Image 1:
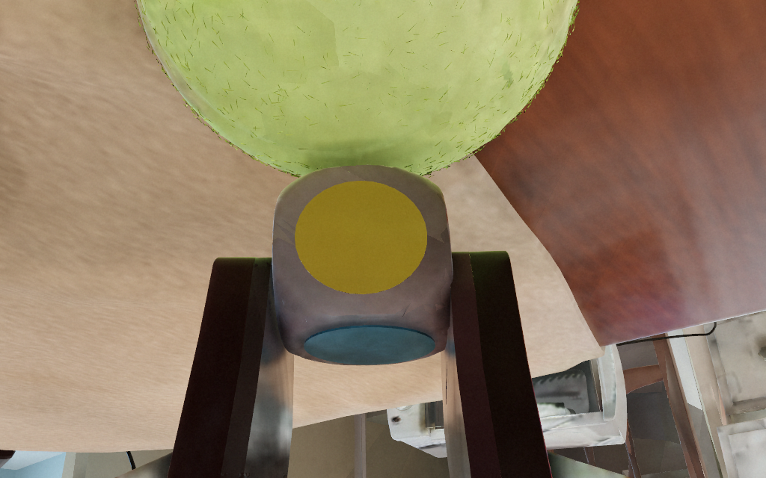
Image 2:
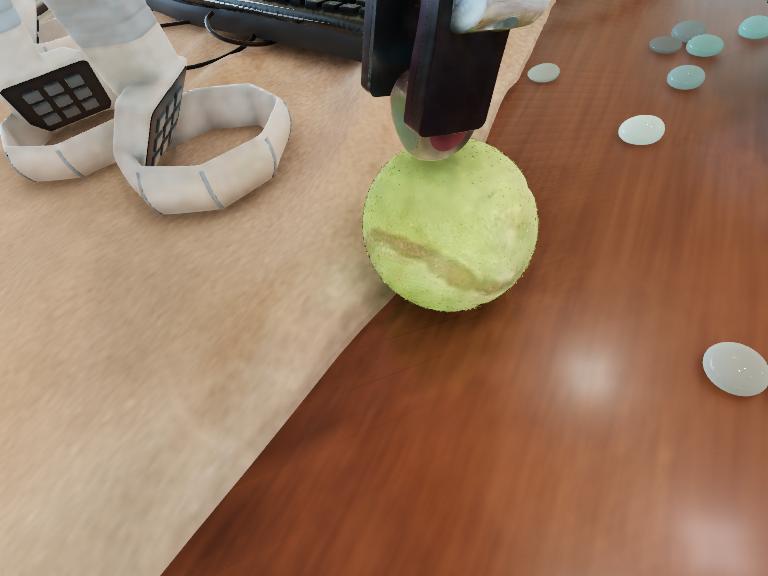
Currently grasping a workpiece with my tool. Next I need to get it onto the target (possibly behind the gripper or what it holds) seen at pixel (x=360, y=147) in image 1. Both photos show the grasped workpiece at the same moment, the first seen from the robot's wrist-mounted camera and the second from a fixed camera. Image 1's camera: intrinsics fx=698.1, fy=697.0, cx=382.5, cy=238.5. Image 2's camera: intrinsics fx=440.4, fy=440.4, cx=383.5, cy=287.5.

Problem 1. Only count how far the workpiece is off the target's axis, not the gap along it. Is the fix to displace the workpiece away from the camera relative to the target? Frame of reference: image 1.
No

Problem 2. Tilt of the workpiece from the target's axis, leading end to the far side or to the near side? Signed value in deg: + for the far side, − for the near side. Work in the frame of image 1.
-0.9
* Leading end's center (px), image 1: (362, 201)
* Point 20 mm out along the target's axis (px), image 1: (362, 290)
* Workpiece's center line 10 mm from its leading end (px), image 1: (363, 272)
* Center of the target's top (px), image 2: (443, 153)
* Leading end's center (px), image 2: (432, 141)
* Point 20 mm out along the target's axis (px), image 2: (441, 93)
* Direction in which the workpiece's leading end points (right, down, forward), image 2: [0.15, 0.61, 0.78]
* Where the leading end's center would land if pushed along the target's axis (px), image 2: (433, 158)
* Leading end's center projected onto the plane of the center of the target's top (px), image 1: (361, 163)
